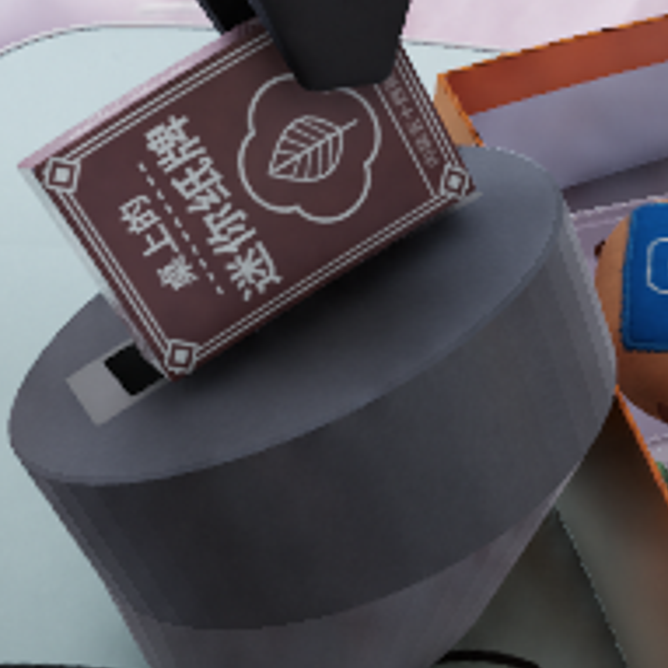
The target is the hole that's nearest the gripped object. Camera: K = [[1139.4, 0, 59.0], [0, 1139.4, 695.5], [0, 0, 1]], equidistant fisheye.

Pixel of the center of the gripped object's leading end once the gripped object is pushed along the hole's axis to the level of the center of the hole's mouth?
(316, 287)
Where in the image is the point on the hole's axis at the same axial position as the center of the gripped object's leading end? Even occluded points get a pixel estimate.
(261, 272)
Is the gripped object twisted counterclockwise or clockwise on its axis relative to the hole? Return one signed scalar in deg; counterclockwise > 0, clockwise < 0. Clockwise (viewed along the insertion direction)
1
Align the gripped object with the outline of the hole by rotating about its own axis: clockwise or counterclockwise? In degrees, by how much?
1° clockwise
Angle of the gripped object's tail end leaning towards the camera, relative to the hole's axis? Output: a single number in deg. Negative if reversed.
-4
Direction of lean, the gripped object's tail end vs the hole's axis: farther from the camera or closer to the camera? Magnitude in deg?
4° farther
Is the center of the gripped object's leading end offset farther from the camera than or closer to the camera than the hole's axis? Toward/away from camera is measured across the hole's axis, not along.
Closer
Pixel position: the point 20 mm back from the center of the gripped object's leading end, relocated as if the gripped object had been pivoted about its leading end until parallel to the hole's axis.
(257, 172)
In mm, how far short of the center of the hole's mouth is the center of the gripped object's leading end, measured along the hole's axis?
2.8 mm
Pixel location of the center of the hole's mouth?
(268, 285)
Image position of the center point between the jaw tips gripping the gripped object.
(320, 87)
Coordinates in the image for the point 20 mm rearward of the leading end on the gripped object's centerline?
(251, 173)
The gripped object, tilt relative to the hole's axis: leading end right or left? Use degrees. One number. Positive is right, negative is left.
3
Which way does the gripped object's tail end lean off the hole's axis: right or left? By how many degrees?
3° left
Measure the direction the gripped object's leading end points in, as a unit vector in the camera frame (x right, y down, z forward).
[0.55, 0.69, 0.48]
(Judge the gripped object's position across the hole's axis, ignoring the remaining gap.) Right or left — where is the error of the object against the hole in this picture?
Right
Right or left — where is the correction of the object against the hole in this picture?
Left
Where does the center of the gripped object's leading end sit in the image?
(310, 273)
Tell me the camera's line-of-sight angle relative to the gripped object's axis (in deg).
72
